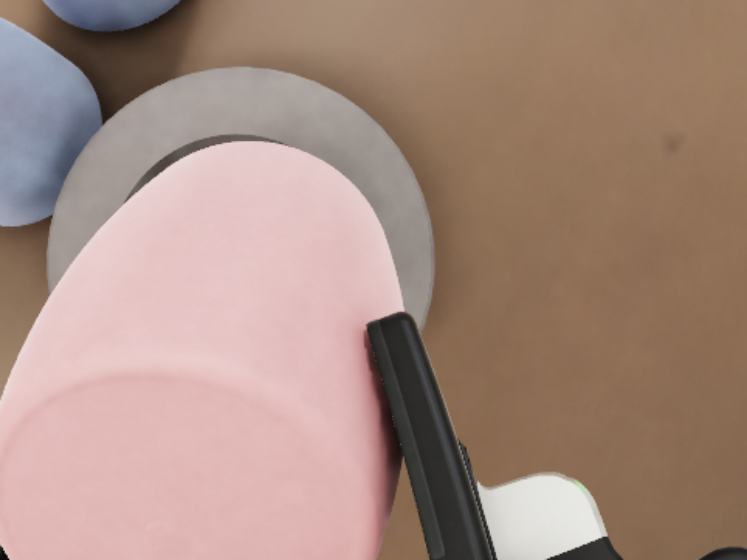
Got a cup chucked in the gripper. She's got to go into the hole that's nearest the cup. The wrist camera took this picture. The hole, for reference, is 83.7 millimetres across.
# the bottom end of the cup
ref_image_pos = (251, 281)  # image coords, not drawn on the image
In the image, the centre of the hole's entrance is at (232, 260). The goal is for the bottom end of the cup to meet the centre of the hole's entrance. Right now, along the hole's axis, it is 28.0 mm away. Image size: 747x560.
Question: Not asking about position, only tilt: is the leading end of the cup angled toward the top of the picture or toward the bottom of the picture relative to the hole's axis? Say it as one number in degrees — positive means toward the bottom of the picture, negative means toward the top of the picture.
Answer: -18
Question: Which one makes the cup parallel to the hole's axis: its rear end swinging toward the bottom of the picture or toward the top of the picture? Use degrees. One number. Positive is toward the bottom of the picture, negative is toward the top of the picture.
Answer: -18
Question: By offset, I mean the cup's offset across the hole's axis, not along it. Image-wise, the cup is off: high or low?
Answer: Low
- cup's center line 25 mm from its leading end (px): (241, 314)
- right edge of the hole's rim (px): (362, 260)
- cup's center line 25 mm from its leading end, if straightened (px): (240, 281)
